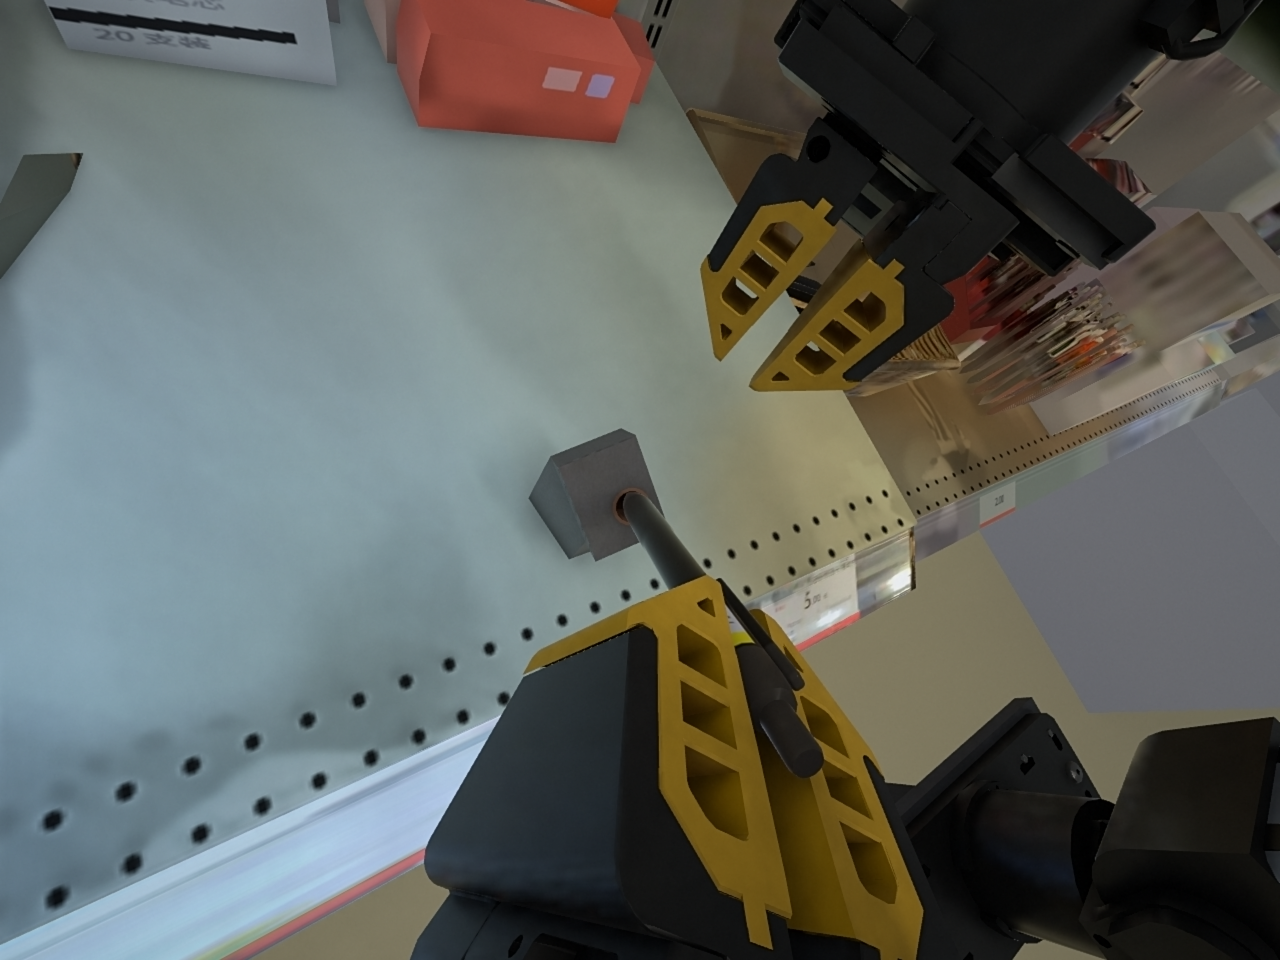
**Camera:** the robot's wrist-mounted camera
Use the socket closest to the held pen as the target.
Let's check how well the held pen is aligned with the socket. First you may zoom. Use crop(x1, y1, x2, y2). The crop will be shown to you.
crop(580, 450, 680, 550)
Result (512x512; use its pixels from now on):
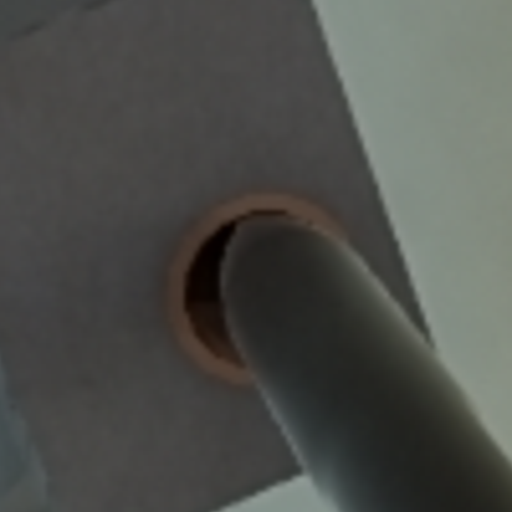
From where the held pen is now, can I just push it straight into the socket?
No. Tilt the held pen's rear end 3° to the right and 3° toward the top of the picture, pivoting on its leading end. Move the held pen 1.2 mm to the right and 4.9 mm toward the bottom of the picture. Then guide it straight in.
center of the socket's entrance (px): (263,290)
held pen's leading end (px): (253,234)
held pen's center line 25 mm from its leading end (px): (320,332)
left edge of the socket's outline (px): (183,295)
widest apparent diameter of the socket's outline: 165 px
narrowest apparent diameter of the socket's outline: 152 px
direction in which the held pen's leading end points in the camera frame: [-0.21, -0.25, 0.95]
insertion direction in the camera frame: [-0.26, -0.20, 0.95]
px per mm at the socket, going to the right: 12.1
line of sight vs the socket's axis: 20°
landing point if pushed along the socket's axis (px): (249,231)
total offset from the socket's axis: 5.1 mm
